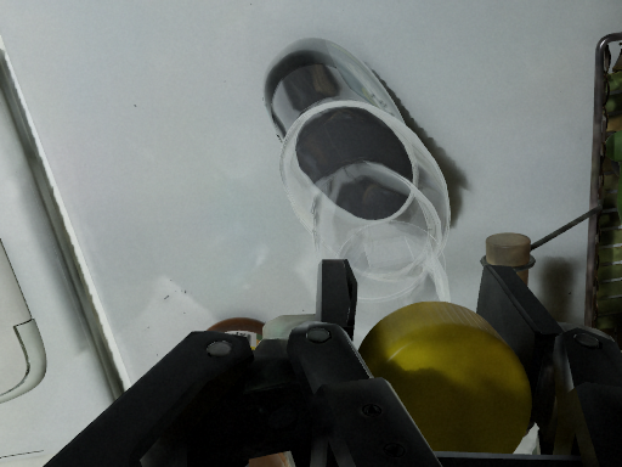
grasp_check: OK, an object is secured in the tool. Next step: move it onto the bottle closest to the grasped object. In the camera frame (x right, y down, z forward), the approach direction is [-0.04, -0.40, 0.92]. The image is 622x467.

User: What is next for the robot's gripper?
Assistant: Swing the object's tail end 4° left and 13° to the far side, pivoting on its leading end. Shift the object 1.7 mm left. Then push it straight on.
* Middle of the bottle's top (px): [398, 306]
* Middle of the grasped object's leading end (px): [430, 376]
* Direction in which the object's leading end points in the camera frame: [-0.03, -0.18, 0.98]
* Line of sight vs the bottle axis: 31°
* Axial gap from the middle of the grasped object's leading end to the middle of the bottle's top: 30.9 mm
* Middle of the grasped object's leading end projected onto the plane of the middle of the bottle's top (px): [405, 306]
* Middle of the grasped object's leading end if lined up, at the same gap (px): [421, 376]
